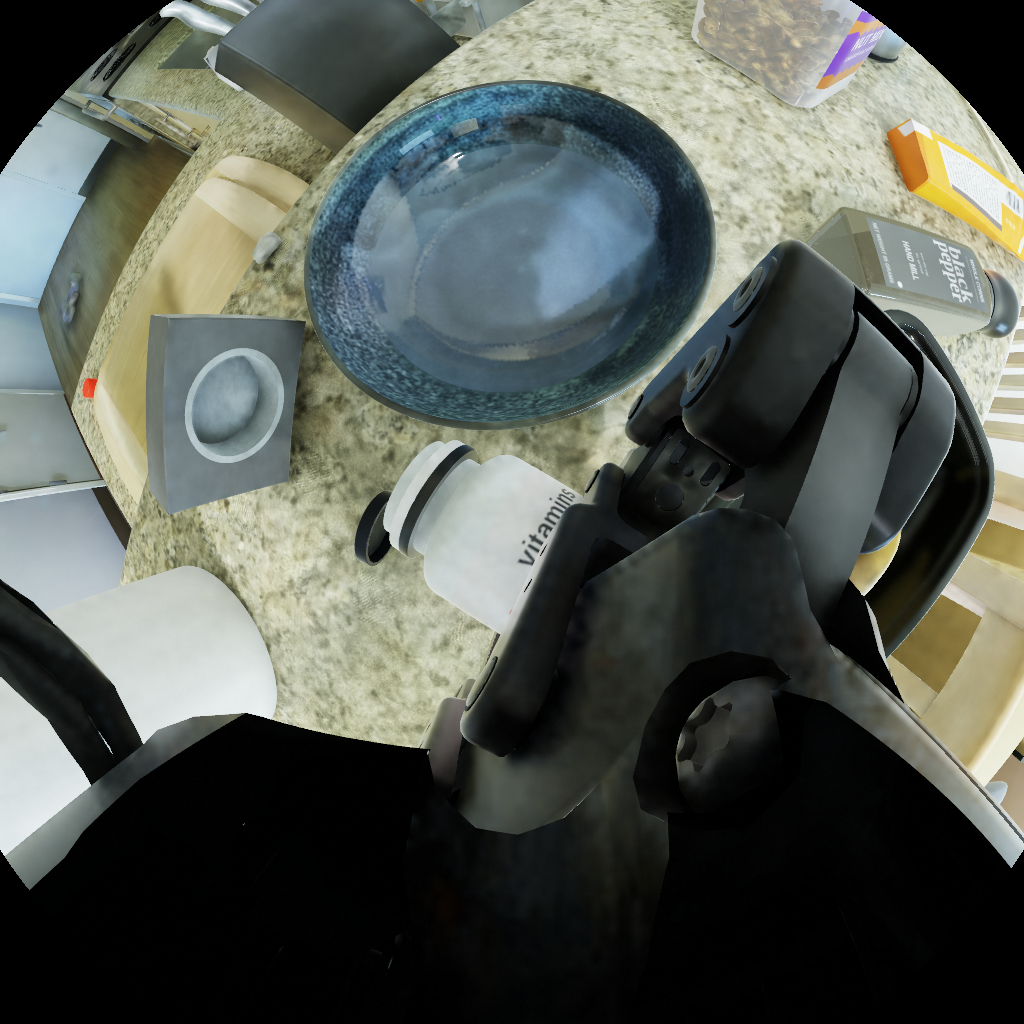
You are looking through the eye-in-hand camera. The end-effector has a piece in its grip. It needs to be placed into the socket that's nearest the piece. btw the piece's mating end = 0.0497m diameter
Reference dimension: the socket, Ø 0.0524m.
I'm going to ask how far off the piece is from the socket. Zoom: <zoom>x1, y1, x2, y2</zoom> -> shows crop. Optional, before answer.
<zoom>100, 160, 580, 640</zoom>
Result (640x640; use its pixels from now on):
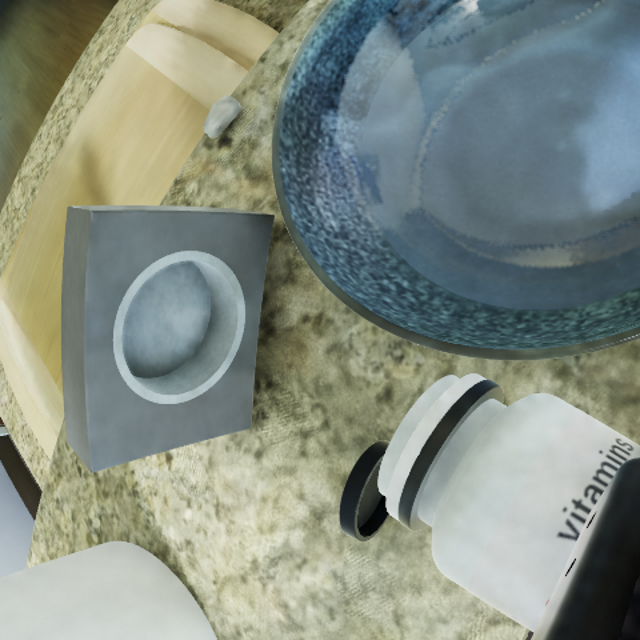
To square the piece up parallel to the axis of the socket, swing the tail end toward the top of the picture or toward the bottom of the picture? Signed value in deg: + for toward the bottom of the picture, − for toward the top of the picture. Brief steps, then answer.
Leading end at (420, 436)
30 mm back along its center line: (524, 500)
If it were straight, that would be at (523, 484)
The difference has a component of 14.3 px toward the bottom of the picture
At about 4.36 px/mm, that's 14.3 / 4.36 = 3.3 mm
Its tail end leans asin(3.3 / 30) = 6° that way, so its leading end points toward the top of the picture
So: -6
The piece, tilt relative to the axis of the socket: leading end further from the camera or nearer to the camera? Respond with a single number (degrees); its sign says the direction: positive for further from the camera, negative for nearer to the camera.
-15
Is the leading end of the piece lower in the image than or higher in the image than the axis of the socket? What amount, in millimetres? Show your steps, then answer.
Leading end at (420, 436), socket at (182, 329)
Gap along the axis ≈ 122.0 mm
Pushed straight in, it lands at (185, 322)
Its miss has a component of 7.3 px toward the top of the picture
Scale that way ≈ 2.67 px/mm
Offset = 7.3 / 2.67 = 2.7 mm
So: Higher, 2.7 mm
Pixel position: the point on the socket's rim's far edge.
(229, 352)
